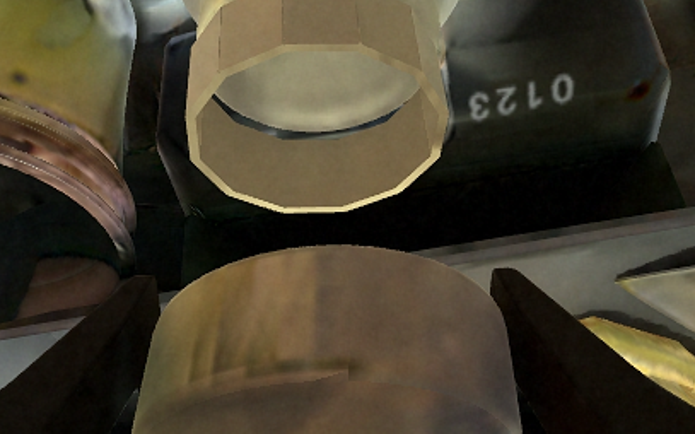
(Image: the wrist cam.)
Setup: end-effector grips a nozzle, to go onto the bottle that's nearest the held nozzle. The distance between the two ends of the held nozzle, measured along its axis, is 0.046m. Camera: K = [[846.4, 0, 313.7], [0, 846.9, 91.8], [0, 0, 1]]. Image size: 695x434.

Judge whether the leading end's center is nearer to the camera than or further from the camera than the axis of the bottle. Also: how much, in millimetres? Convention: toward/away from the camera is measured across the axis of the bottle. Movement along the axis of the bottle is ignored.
3.9 mm further
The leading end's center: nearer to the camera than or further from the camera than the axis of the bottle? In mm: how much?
3.9 mm further
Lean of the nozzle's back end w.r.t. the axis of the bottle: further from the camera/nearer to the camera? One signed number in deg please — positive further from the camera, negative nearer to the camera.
-5
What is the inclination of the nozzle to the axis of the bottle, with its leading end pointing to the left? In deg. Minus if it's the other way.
-1
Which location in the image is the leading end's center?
(328, 339)
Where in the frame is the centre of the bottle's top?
(316, 137)
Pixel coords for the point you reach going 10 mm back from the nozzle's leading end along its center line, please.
(330, 414)
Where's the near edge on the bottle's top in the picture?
(311, 42)
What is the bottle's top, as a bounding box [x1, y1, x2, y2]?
[185, 43, 448, 213]
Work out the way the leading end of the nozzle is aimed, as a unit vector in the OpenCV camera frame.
[-0.02, -0.66, 0.75]
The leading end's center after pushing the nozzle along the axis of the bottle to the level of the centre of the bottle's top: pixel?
(317, 154)
